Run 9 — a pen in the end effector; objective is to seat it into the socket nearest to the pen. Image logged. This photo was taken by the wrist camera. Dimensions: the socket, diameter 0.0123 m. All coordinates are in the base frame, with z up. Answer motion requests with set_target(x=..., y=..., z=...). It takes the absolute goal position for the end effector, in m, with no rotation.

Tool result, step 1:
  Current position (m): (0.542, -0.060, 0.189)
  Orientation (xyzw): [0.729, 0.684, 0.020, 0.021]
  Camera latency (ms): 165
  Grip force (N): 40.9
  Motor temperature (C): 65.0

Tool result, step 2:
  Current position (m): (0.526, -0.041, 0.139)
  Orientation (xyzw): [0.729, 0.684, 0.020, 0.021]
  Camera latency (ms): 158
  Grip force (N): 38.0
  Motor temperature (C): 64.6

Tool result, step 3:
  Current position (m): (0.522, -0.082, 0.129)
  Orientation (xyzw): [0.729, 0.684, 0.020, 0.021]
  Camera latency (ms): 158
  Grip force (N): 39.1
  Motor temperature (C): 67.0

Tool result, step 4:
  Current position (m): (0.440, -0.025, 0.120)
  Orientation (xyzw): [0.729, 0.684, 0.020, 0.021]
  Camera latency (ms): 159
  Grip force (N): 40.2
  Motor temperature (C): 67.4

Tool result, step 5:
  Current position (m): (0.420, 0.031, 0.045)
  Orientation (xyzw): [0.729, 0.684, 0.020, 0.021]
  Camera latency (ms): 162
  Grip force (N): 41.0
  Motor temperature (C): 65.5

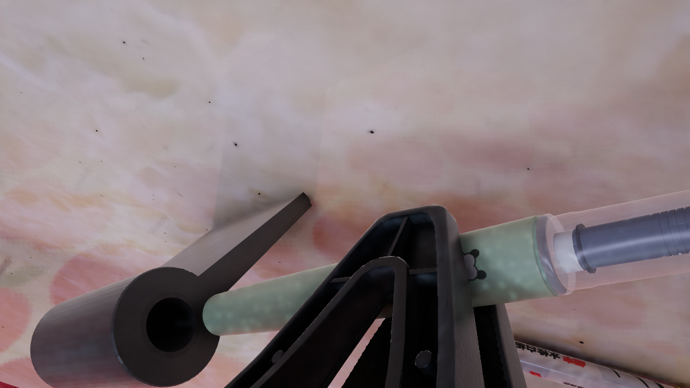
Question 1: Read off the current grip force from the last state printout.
41.0 N
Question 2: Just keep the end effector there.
set_target(x=0.420, y=0.031, z=0.045)
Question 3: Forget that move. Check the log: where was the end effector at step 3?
(0.522, -0.082, 0.129)
